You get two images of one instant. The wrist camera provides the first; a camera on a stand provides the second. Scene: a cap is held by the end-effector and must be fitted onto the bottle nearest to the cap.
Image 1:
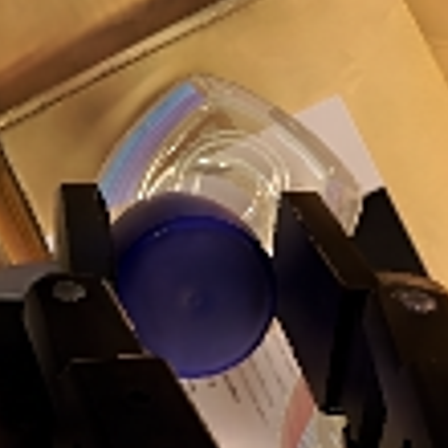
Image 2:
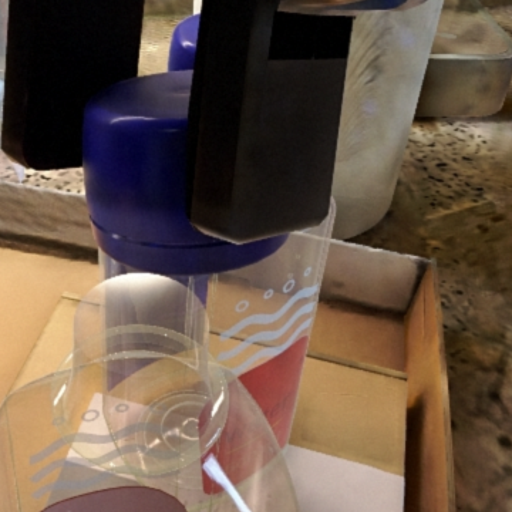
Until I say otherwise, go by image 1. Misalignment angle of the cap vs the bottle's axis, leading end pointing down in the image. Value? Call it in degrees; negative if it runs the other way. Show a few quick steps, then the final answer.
Leading end at [173, 267]
20 mm back along its center line: [193, 297]
If it were straight, that would be at [164, 281]
The difference has a component of 15.8 px down in the image
At about 5.86 px/mm, that's 15.8 / 5.86 = 2.7 mm
Its tail end leans asin(2.7 / 20) = 8° that way, so its leading end points up in the image
Final answer: -8

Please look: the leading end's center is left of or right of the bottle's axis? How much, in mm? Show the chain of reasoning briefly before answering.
Leading end at [173, 267], bottle at [206, 230]
Gap along the axis ≈ 19.5 mm
Pushed straight on, it lands at [181, 255]
Its miss has a component of 24.5 px left
Scale that way ≈ 4.82 px/mm
Offset = 24.5 / 4.82 = 5.1 mm
Final answer: left, 5.1 mm

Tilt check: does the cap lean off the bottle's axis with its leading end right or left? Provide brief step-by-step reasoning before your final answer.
Leading end at [173, 267]
20 mm back along its center line: [193, 297]
If it were straight, that would be at [164, 281]
The difference has a component of 28.8 px right
At about 5.93 px/mm, that's 28.8 / 5.93 = 4.9 mm
Its tail end leans asin(4.9 / 20) = 14° that way, so its leading end points left
Final answer: left

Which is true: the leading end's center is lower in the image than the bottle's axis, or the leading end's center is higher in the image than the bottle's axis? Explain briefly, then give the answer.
Leading end at [173, 267], bottle at [206, 230]
Gap along the axis ≈ 19.5 mm
Pushed straight on, it lands at [181, 255]
Its miss has a component of 25.3 px down in the image
Scale that way ≈ 4.75 px/mm
Offset = 25.3 / 4.75 = 5.3 mm
Final answer: lower
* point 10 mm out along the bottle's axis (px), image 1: [203, 235]
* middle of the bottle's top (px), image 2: [141, 321]
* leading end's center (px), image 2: [191, 230]
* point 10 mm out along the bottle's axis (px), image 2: [142, 277]
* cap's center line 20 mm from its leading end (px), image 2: [184, 103]
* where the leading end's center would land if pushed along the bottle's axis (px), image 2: [185, 319]

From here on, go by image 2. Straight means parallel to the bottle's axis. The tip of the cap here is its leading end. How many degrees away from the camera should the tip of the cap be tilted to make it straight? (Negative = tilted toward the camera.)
15°

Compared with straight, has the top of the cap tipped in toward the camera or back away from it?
It has tipped 15 degrees back away from the camera.
